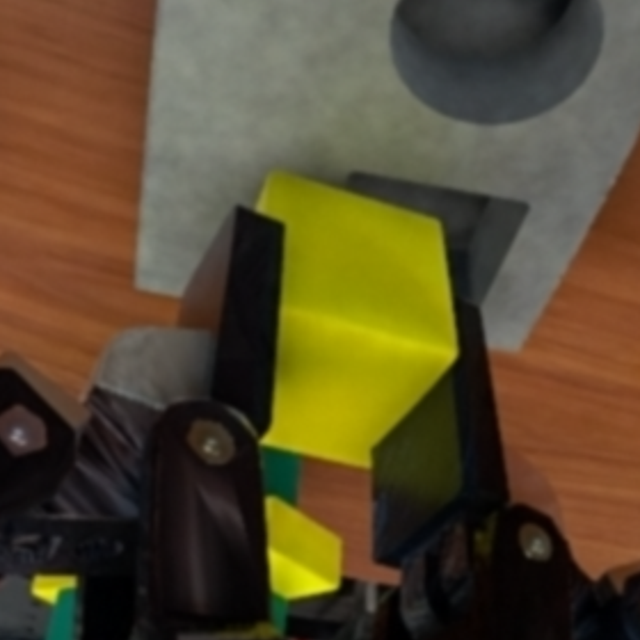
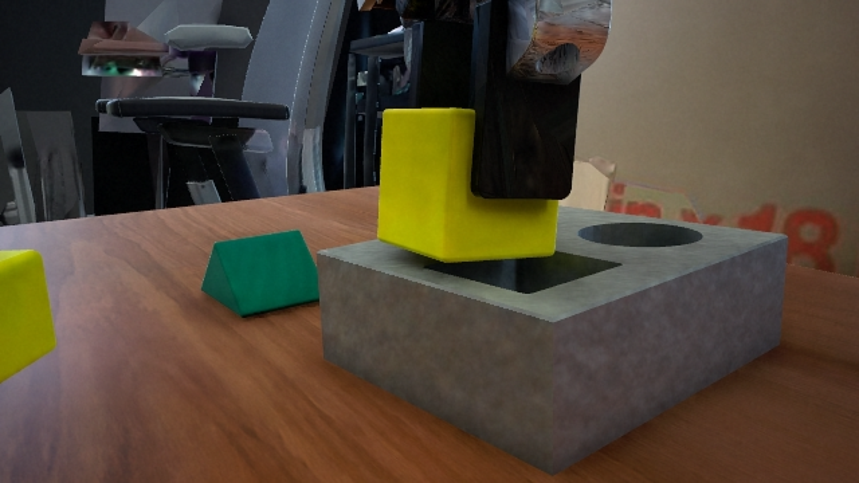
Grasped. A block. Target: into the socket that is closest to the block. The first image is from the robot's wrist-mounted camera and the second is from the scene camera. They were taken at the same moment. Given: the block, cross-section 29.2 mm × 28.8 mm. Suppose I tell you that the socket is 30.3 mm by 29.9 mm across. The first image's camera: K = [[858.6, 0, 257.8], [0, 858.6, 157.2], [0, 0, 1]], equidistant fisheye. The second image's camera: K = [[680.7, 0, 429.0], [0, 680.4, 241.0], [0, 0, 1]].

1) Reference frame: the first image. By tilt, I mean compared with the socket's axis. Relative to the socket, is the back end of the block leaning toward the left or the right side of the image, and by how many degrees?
Toward the right side, 2 degrees
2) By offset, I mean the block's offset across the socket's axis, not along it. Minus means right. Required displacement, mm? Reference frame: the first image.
-14.9 mm
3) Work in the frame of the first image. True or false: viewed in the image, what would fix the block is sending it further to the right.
True
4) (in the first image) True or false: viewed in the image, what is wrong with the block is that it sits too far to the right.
False
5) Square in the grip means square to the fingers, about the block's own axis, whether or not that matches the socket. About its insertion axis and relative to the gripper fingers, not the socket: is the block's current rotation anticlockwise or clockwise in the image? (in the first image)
anticlockwise
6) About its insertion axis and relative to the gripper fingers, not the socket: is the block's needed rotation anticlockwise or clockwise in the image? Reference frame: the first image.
clockwise
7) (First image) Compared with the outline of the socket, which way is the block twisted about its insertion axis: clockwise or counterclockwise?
It's twisted clockwise.
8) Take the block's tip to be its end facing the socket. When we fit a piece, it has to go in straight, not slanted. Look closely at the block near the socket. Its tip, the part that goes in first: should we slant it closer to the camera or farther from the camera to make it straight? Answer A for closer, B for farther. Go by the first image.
A
